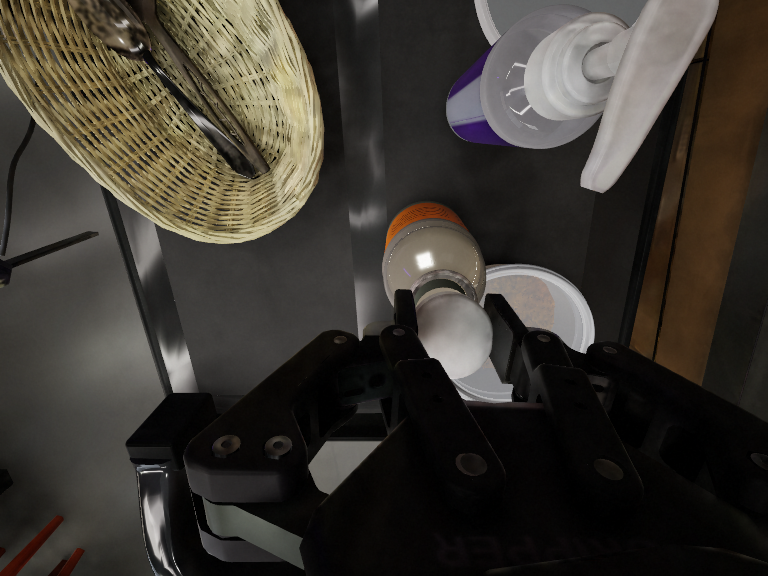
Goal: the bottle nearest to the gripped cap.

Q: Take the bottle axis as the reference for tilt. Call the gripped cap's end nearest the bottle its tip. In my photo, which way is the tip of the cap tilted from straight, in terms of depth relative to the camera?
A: Away from the camera
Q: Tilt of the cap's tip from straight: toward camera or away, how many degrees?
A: Away, 15°
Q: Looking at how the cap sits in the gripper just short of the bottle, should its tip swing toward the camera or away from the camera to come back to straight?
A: Its tip should swing 15° toward the camera.
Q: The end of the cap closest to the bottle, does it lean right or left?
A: It leans left.
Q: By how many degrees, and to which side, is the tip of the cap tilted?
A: 5° to the left
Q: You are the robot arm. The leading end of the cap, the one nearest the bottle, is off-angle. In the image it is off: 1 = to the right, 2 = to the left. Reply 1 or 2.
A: 2
